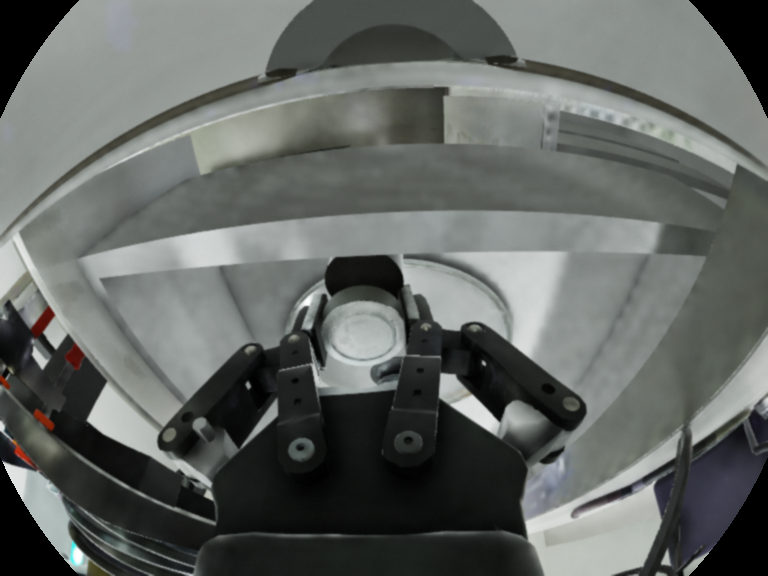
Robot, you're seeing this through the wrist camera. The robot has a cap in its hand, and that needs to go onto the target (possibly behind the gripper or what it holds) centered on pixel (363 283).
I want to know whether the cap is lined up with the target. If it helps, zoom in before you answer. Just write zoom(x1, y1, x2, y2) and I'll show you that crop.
zoom(300, 240, 470, 410)
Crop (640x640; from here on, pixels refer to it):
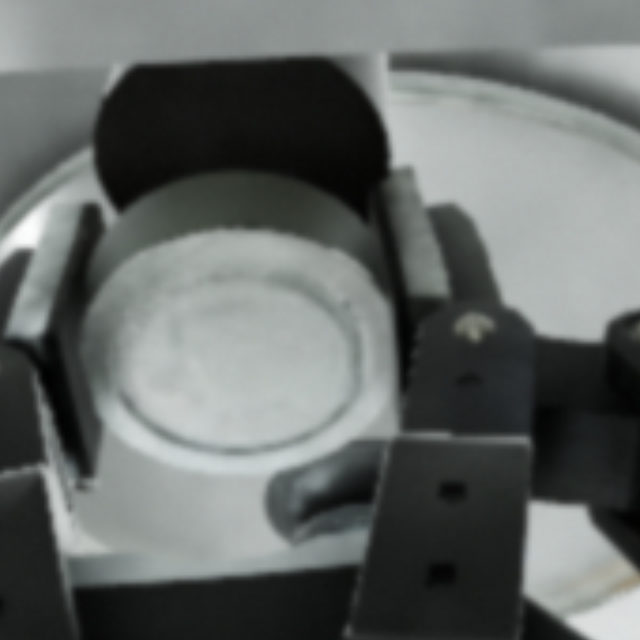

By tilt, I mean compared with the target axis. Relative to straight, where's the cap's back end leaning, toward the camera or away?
It's leaning toward the camera.

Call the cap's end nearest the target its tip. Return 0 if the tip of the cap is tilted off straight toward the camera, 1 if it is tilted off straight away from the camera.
1

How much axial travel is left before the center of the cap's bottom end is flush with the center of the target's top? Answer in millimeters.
12.7 mm

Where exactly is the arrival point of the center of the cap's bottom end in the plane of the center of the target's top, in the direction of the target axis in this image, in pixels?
x=245, y=237

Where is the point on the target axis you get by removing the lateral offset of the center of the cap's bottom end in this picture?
x=231, y=224

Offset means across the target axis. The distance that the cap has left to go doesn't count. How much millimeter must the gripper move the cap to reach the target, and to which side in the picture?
2.0 mm to the left

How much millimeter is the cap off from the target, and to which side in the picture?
2.0 mm to the right

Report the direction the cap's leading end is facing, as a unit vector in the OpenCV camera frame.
[-0.08, -0.54, 0.84]

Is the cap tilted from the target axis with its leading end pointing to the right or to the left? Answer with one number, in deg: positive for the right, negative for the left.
-6

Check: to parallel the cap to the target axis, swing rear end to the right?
No

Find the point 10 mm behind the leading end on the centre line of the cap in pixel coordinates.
x=239, y=350

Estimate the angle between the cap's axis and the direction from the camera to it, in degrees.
39°

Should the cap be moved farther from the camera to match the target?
No

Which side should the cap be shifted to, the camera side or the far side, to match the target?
The camera side, 12.9 mm.

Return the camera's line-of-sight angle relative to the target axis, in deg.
37°

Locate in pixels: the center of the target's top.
x=240, y=163

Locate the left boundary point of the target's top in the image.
x=91, y=143

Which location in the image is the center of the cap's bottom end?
x=237, y=300
